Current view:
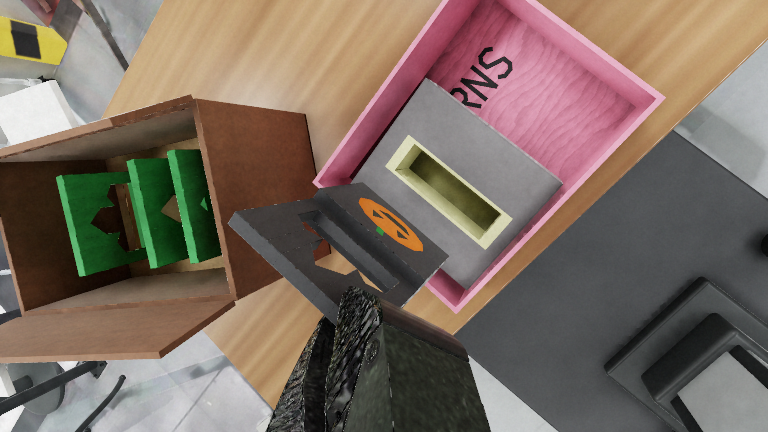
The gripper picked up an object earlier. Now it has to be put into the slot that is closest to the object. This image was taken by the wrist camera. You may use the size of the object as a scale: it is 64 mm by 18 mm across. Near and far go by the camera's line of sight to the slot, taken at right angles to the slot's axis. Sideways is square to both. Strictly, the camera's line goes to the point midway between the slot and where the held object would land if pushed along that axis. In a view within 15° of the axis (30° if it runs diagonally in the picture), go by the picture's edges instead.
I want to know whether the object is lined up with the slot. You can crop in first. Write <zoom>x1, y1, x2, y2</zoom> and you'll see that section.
<zoom>190, 10, 570, 390</zoom>
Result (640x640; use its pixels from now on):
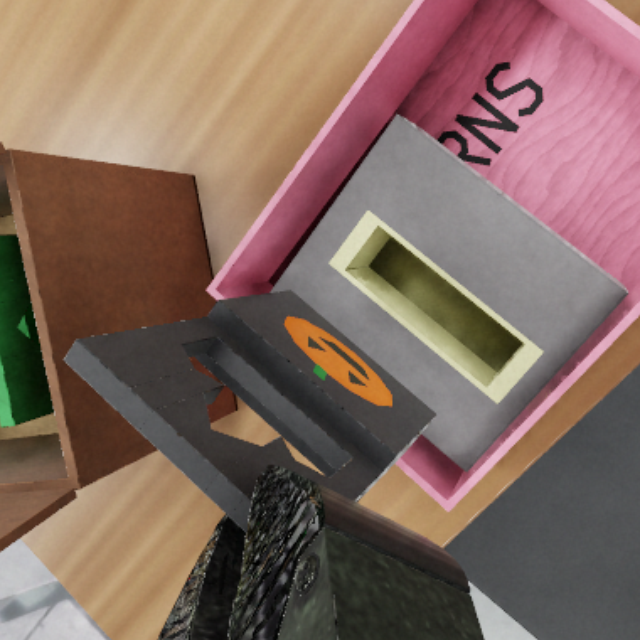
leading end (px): (346, 370)
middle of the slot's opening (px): (432, 306)
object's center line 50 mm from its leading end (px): (288, 398)
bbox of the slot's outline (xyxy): [344, 224, 525, 388]
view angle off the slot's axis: 12°
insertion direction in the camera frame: [0.33, -0.14, 0.93]
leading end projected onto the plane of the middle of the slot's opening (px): (369, 357)
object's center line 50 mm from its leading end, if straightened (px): (290, 402)
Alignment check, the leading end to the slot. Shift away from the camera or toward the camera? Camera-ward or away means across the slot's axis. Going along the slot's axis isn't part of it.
toward
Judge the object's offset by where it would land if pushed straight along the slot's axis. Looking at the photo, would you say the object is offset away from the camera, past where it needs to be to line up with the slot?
Yes
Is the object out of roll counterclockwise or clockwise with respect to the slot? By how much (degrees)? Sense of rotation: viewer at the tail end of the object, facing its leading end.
0°
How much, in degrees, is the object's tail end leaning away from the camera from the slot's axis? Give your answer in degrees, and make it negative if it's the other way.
0
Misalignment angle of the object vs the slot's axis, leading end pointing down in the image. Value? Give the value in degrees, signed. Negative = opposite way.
1
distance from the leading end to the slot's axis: 30 mm
